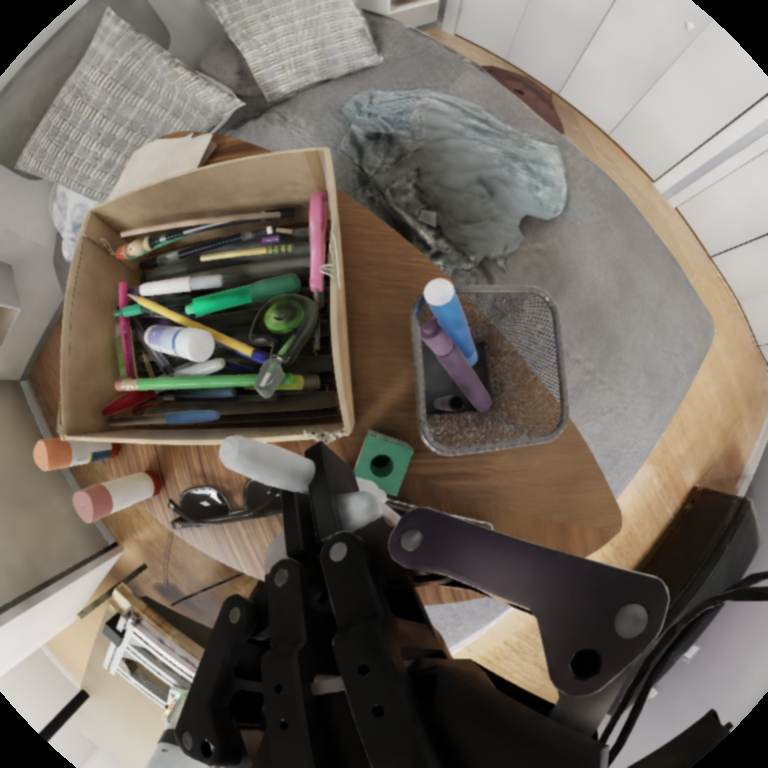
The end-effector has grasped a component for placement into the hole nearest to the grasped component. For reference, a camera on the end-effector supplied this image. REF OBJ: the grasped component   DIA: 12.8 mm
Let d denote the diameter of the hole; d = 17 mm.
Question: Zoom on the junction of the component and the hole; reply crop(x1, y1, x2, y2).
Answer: crop(340, 430, 440, 530)
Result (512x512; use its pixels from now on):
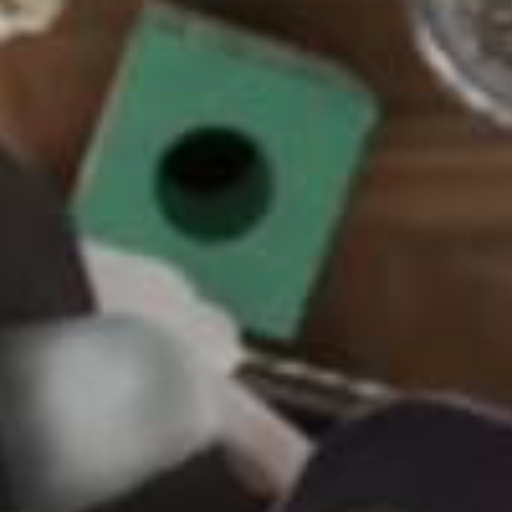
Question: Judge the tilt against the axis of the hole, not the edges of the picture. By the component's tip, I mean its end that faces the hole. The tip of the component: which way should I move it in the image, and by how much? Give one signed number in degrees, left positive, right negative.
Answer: 23°
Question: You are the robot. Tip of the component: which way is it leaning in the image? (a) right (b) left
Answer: a
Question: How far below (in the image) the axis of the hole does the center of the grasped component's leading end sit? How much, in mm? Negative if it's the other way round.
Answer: 4.8
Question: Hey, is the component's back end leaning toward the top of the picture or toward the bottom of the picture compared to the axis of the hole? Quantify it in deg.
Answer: up, 20 degrees
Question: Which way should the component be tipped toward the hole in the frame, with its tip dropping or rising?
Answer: rising
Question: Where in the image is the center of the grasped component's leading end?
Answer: [235, 355]
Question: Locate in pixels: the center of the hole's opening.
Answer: [213, 185]
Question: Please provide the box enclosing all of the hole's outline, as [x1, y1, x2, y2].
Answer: [153, 126, 273, 243]
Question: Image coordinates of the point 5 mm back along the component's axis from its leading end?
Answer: [217, 351]
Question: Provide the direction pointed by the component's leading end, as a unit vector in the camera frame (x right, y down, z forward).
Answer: [0.35, 0.40, 0.85]
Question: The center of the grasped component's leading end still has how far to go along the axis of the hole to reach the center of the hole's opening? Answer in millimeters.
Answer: Can't tell exactly from nearly end-on: about 60 to 86 mm. A side view would help.
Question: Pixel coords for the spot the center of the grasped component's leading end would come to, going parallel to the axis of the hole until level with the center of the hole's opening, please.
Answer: [210, 218]
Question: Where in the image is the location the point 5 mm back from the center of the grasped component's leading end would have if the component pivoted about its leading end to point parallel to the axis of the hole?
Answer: [237, 369]
